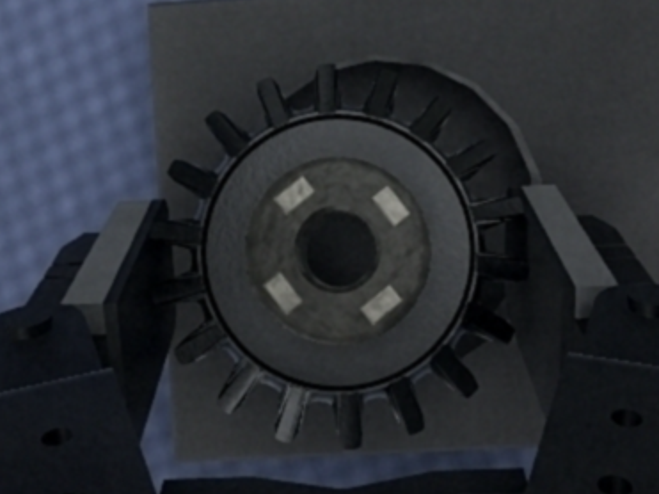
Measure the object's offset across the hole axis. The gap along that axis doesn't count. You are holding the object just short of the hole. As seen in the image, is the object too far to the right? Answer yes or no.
No
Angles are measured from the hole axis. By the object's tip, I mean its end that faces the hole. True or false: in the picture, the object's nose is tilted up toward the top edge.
False
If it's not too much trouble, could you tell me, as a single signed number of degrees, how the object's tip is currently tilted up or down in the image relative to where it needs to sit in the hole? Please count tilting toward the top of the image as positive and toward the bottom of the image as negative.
-9°
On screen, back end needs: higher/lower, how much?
Lower, 9°
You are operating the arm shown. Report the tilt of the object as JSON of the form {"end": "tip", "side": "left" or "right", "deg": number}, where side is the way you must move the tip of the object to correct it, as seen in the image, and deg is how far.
{"end": "tip", "side": "right", "deg": 3}
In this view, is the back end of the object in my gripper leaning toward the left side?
No
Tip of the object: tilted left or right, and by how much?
Left by 3°
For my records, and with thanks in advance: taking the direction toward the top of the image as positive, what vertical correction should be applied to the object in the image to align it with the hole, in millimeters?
+5.1 mm
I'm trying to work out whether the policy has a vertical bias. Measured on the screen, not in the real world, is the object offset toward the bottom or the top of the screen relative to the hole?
Bottom
